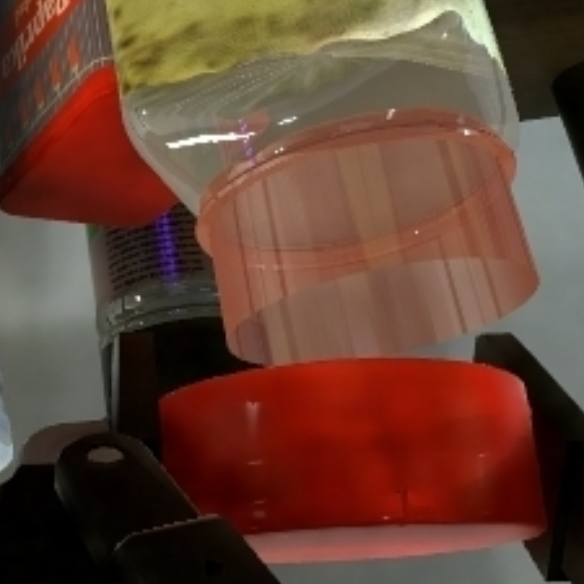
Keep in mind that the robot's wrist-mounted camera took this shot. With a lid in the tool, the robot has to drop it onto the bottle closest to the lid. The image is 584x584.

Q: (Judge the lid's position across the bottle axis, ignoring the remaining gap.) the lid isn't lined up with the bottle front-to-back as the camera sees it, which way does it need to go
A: back, away from the camera

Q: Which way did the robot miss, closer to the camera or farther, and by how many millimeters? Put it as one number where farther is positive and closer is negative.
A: -2.9 mm

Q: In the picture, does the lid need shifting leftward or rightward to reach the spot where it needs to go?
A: It needs shifting rightward.

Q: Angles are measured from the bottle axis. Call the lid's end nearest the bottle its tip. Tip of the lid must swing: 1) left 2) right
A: 1

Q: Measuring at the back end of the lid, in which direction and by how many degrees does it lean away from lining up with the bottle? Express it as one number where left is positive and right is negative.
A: +6°

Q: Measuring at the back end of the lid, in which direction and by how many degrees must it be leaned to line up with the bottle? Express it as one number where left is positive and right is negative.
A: -6°
